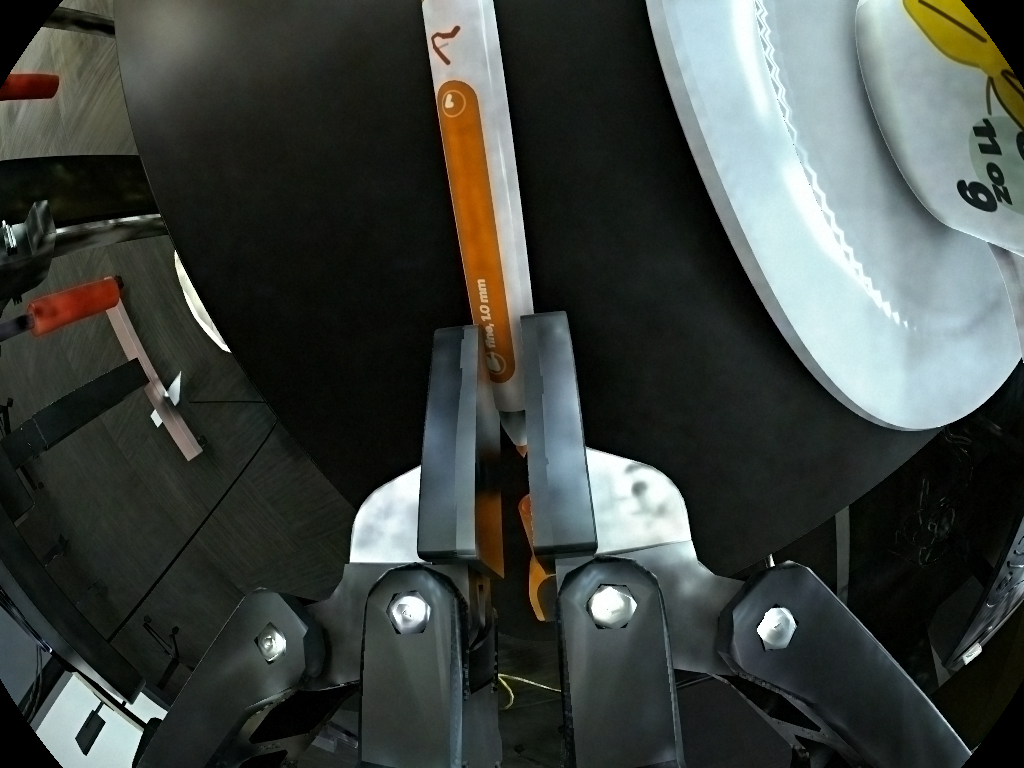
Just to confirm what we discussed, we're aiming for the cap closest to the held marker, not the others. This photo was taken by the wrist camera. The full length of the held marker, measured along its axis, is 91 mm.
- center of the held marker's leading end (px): [523, 458]
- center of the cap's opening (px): [538, 502]
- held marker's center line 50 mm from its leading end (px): [488, 214]
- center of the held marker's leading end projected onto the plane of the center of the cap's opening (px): [539, 513]
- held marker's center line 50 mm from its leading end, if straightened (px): [457, 219]

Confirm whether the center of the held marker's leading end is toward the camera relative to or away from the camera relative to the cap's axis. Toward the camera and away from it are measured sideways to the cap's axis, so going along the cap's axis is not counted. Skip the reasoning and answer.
toward

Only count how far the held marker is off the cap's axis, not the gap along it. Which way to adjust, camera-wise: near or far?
Far.

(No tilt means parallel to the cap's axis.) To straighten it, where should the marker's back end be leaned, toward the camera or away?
It should be leaned away from the camera.

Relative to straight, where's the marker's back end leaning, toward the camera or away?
It's leaning toward the camera.

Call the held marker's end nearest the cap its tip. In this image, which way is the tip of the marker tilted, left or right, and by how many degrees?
Left, 5 degrees
